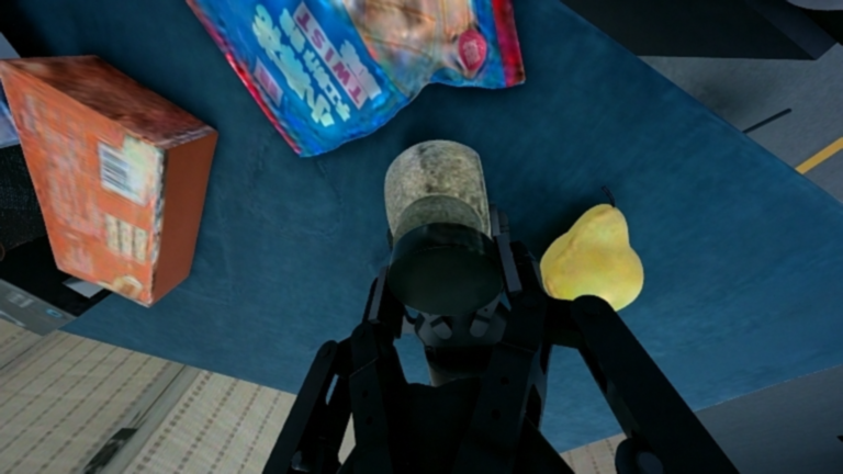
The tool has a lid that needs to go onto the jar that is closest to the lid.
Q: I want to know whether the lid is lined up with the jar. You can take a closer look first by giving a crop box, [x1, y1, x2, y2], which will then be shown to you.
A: [370, 210, 560, 400]
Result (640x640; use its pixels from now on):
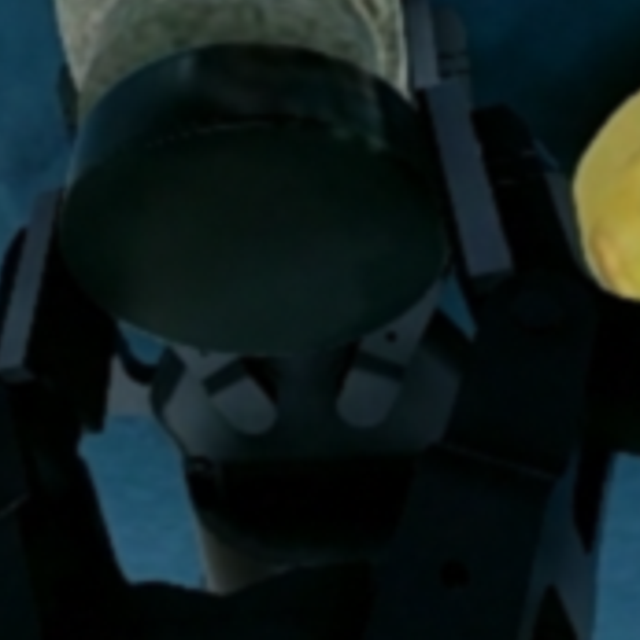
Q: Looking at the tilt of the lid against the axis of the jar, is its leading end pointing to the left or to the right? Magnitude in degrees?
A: left, 1 degree
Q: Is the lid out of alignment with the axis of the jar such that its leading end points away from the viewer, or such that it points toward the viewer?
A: toward
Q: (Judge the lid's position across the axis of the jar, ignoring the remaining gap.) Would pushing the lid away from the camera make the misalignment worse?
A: Yes
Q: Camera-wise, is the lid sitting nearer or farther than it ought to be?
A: farther
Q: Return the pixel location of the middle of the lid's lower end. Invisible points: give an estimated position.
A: (250, 173)
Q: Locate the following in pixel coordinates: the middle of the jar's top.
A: (229, 132)
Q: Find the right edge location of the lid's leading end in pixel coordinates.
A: (431, 178)
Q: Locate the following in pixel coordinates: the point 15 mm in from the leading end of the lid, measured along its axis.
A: (250, 243)
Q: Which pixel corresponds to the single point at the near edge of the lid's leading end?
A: (257, 35)
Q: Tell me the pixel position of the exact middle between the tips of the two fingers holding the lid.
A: (254, 180)
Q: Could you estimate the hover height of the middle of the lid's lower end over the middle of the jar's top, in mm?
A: 7.4 mm
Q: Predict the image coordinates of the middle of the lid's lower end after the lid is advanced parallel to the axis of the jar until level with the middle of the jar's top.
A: (251, 145)
